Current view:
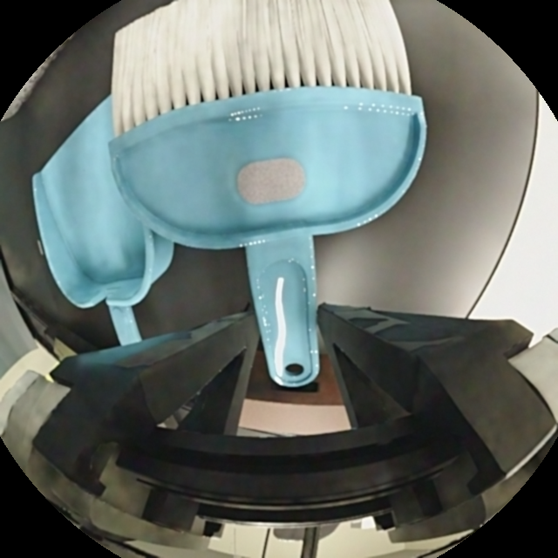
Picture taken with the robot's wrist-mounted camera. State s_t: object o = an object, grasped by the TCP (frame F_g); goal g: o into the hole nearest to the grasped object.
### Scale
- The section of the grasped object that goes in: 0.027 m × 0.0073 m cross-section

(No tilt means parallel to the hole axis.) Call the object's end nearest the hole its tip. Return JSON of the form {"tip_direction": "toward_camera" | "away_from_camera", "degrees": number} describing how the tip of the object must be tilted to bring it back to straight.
{"tip_direction": "away_from_camera", "degrees": 4}
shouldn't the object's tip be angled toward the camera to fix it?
no
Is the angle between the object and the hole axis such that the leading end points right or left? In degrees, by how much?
Right, 1°
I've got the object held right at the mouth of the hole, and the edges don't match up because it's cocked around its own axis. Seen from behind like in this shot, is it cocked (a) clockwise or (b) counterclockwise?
b
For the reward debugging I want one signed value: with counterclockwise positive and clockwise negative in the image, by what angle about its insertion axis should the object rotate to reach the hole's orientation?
-9°
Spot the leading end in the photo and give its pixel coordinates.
(295, 382)
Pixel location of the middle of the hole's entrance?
(295, 386)
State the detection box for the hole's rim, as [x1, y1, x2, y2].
[272, 379, 318, 392]
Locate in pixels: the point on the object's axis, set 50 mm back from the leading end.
(288, 313)
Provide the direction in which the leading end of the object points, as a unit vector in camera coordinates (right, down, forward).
[0.10, 0.90, 0.43]
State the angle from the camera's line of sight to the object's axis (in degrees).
37°
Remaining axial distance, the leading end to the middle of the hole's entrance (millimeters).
7 mm
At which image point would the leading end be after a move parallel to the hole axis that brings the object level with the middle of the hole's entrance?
(295, 388)
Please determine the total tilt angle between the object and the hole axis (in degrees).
4°
